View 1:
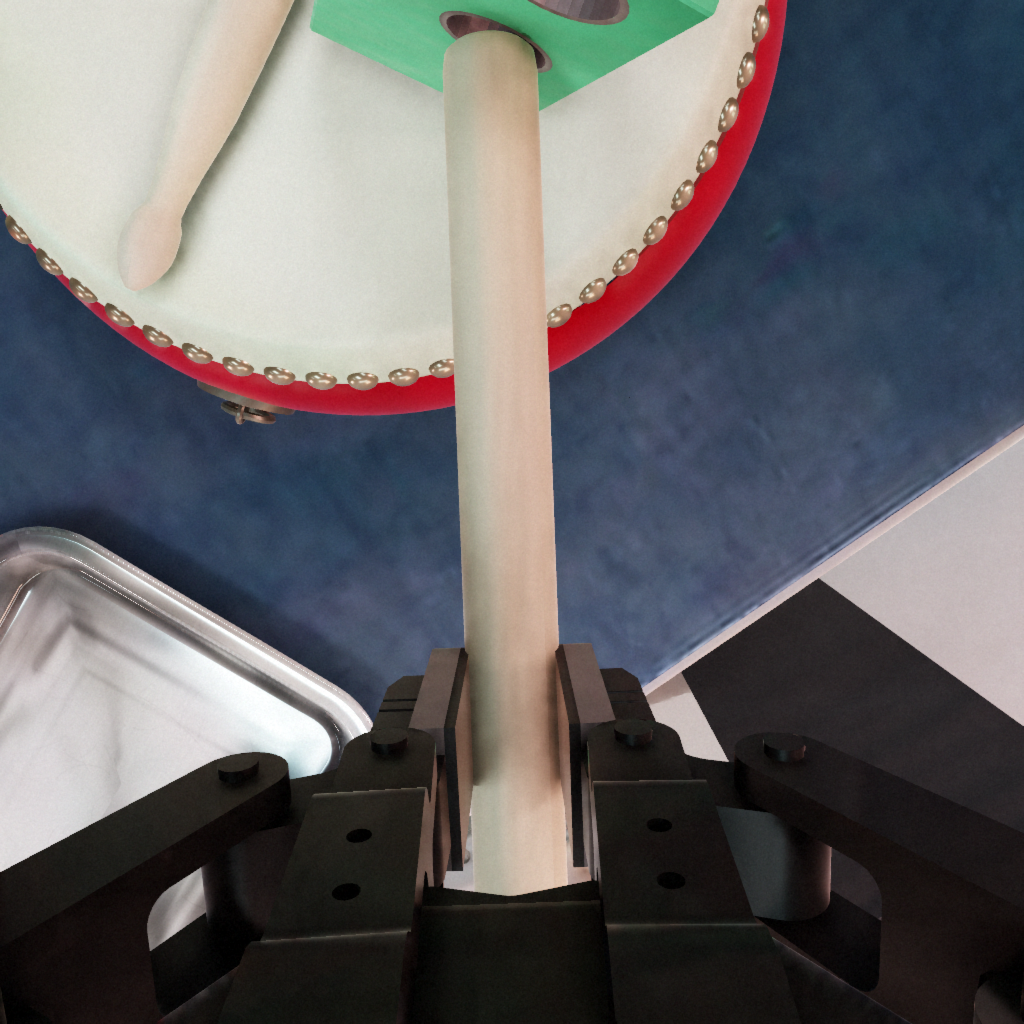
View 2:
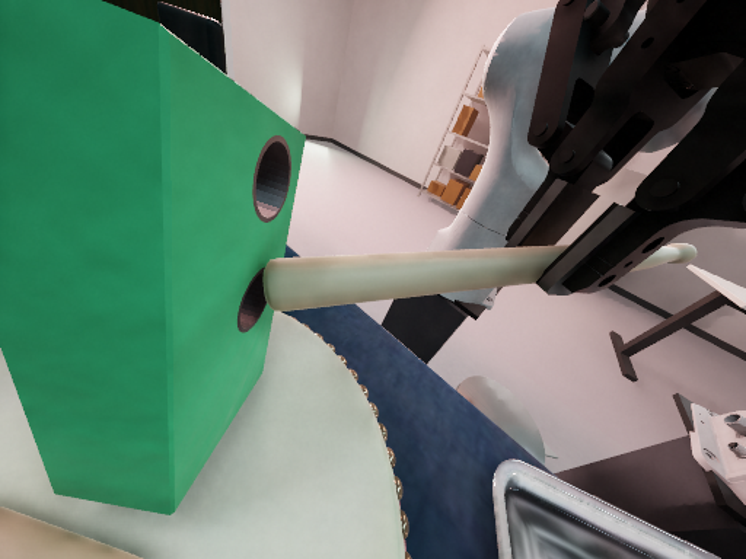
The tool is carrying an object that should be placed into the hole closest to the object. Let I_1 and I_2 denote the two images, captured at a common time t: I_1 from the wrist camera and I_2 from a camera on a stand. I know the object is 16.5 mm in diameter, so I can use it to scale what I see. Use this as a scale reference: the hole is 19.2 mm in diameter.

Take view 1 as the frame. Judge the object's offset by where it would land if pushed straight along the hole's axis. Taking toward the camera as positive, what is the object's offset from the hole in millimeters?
7.0 mm

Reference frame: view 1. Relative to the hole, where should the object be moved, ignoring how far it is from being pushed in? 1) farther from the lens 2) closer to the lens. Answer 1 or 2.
1

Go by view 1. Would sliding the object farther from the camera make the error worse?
No

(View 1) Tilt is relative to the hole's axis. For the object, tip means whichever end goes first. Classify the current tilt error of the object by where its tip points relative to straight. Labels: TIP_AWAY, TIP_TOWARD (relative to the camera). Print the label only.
TIP_AWAY

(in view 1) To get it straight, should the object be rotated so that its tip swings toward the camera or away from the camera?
Toward the camera

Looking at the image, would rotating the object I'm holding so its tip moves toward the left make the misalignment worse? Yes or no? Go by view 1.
Yes

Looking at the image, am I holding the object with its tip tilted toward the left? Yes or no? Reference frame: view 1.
Yes

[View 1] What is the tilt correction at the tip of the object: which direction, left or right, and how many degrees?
Right, 20.9°

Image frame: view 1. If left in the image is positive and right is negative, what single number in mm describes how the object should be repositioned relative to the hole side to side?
-1.0 mm

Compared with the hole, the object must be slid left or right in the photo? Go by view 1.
Right

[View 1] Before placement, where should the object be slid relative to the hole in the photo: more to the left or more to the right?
It should be slid more to the right.
